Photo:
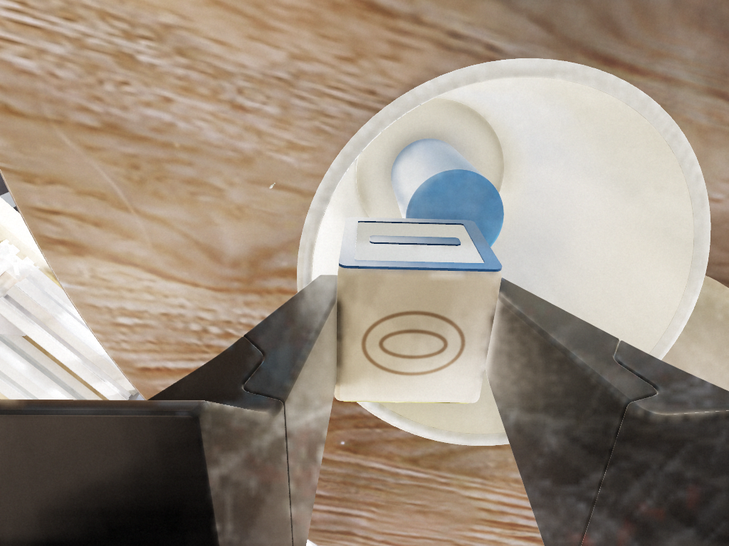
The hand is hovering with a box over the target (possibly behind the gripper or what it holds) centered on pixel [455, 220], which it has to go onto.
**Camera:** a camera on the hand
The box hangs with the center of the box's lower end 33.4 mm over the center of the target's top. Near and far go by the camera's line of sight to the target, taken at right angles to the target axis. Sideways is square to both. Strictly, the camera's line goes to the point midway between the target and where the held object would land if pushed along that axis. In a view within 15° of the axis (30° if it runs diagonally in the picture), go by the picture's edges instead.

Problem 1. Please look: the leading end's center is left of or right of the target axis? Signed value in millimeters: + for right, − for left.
-18.4
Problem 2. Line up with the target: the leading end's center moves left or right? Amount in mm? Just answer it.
Right, 18.4 mm
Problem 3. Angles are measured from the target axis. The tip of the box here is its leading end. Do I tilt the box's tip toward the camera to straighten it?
No.
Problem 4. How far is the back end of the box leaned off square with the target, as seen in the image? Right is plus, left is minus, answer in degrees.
-2°
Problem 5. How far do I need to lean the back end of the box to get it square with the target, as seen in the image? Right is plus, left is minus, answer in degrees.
2°
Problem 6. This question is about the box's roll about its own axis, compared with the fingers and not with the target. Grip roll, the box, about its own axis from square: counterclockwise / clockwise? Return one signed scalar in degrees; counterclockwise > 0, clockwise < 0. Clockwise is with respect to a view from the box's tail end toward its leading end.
-1
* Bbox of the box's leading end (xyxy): [341, 214, 473, 335]
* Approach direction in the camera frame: [-0.03, -0.39, 0.92]
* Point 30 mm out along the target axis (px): (478, 256)
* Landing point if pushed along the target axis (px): (393, 233)
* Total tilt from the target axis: 3 degrees
